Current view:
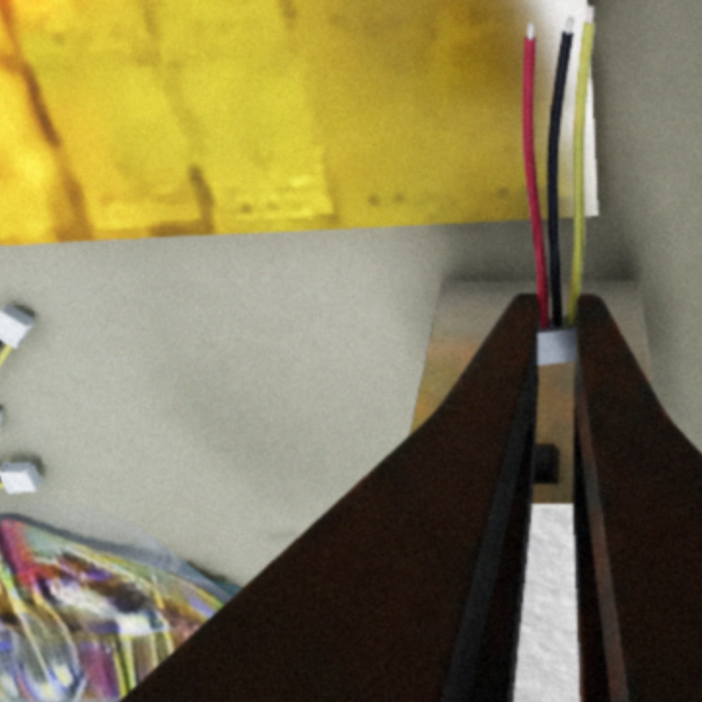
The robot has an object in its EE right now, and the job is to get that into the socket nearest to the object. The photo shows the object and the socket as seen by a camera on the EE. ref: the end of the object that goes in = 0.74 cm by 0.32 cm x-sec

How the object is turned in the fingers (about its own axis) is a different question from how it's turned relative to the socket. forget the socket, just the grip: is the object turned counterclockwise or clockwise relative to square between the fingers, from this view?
counterclockwise
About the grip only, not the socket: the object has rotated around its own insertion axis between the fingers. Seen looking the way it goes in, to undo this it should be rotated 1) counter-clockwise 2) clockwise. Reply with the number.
2
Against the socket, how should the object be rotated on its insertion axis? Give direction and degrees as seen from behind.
Clockwise 10°
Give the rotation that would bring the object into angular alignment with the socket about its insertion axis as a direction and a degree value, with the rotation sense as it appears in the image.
clockwise 10 deg
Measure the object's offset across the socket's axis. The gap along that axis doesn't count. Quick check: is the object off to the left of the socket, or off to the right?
It's off to the right.
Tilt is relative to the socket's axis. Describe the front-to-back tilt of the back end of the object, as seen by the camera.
Leaning toward the camera
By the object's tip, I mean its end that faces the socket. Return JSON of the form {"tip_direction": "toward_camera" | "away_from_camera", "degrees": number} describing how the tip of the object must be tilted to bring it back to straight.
{"tip_direction": "toward_camera", "degrees": 5}
